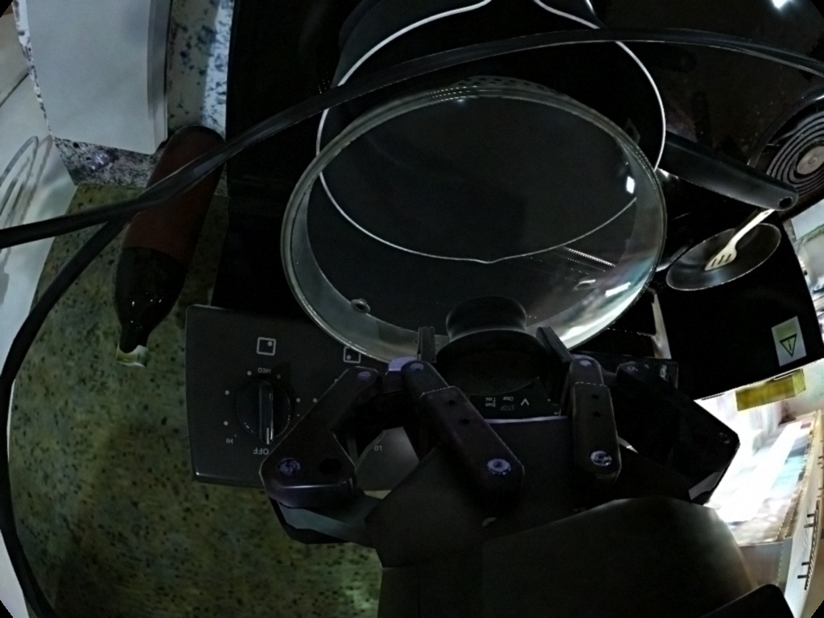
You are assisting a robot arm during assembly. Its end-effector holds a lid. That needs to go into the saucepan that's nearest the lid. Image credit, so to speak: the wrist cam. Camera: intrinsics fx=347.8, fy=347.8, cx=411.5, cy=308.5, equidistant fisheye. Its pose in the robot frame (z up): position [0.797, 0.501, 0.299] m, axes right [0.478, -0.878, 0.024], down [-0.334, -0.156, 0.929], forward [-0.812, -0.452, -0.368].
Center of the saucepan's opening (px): [499, 173]
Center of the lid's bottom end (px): [476, 246]
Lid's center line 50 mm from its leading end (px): [485, 318]
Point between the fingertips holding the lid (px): [483, 343]
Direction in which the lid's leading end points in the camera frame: [0.03, -0.81, 0.59]
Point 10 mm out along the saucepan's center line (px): [502, 186]
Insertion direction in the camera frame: [-0.02, -0.93, 0.37]
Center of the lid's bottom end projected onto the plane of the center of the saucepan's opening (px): [469, 199]

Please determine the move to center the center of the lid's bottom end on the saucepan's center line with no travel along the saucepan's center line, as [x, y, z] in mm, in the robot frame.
[28.4, -0.6, 0.0]

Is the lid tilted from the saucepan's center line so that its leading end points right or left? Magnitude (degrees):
Left, 1.4°

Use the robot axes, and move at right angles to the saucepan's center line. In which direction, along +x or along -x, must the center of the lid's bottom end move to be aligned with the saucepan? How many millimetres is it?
+x, 28.4 mm

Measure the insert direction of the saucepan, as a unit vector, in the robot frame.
[0.00, 0.00, -1.00]

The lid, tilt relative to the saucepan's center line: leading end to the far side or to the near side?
Far side

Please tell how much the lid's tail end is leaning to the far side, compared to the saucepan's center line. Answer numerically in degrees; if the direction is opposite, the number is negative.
-14.8

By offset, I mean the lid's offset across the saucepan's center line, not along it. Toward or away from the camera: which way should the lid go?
Toward the camera

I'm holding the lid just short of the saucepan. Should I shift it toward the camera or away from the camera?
I should shift it toward the camera.
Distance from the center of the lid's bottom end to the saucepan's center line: 28.4 mm
